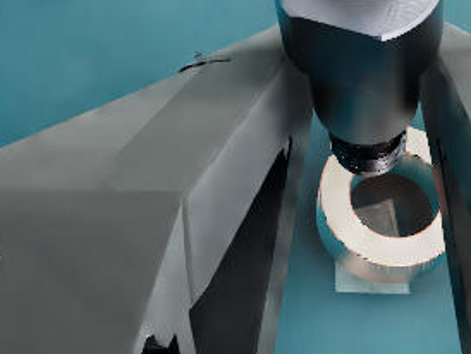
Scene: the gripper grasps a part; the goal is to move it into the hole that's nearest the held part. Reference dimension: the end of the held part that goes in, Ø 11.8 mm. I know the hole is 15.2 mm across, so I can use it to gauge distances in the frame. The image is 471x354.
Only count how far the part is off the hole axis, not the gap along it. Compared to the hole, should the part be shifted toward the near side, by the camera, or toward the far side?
Toward the near side, 2 mm.
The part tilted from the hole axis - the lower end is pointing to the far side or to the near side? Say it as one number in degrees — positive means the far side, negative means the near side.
+4
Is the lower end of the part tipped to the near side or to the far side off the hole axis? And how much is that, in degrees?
Far side, 4 degrees
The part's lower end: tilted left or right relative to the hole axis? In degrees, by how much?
Right, 6 degrees
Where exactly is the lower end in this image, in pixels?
x=369, y=145
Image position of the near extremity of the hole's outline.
x=383, y=235
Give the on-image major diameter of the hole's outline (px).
93 px
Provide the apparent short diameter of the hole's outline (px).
86 px
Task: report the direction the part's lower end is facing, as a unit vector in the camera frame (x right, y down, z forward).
[-0.04, 0.35, 0.93]
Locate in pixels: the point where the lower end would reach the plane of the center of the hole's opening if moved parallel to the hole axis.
x=362, y=172
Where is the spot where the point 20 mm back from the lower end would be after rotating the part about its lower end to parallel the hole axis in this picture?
x=384, y=88
